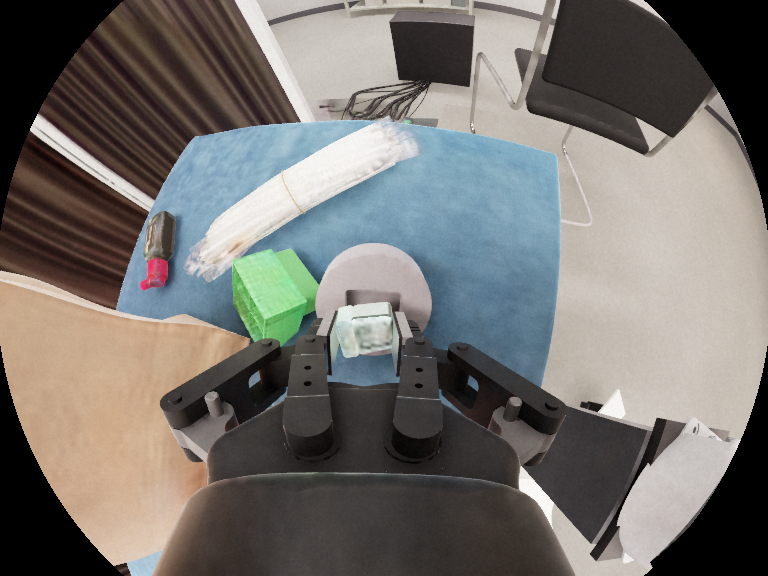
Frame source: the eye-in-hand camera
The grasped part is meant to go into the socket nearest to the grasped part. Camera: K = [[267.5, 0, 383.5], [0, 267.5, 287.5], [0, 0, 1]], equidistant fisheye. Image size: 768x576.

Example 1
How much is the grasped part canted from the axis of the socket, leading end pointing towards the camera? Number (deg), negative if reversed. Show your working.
Leading end at (366, 320)
20 mm back along its center line: (366, 337)
If it were straight, that would be at (366, 339)
The difference has a component of 2.0 px closer to the camera
At about 1.45 px/mm, that's 2.0 / 1.45 = 1.4 mm
Its tail end leans asin(1.4 / 20) = 4° that way, so its leading end points farther from the camera
Final answer: -4
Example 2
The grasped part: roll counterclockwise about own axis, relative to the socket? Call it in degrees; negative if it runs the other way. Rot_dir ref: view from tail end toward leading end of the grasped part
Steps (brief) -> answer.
Across its leading end, its midline runs from (341, 324) to (392, 316)
Matched to the socket, that would run from (341, 320) to (392, 320)
So it's rolled about 11° counterclockwise
Final answer: 11
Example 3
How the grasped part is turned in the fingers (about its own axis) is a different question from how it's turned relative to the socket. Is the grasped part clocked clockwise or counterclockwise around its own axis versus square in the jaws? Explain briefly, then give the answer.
Across its leading end, its midline runs from (341, 324) to (392, 316)
Square in the fingers, that would run from (341, 319) to (392, 320)
So it's rolled about 12° counterclockwise
Final answer: counterclockwise
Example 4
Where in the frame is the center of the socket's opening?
(373, 310)
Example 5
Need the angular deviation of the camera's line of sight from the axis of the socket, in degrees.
30 deg
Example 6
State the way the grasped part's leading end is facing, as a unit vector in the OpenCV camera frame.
[-0.05, -0.36, 0.93]
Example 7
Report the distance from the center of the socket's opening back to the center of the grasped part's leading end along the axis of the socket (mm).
12.5 mm
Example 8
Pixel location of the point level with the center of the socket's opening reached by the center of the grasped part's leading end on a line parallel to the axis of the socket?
(367, 310)
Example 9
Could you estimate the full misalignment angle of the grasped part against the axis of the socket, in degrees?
4 deg
